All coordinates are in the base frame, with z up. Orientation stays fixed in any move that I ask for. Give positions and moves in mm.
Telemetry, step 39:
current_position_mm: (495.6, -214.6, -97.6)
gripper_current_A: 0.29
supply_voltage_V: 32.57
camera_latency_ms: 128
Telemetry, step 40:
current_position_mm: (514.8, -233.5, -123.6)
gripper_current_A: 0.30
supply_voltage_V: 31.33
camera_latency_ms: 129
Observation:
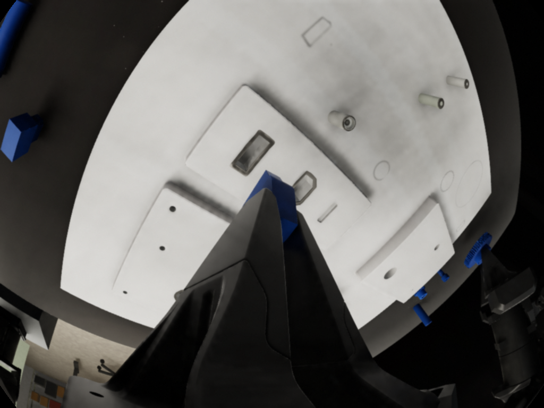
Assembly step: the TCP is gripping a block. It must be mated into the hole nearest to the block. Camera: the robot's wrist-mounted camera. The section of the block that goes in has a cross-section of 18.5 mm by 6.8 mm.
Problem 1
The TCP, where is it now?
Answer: (514.8, -233.5, -123.6)
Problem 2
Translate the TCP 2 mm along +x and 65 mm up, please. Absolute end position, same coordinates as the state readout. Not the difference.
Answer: (516.8, -233.5, -58.6)
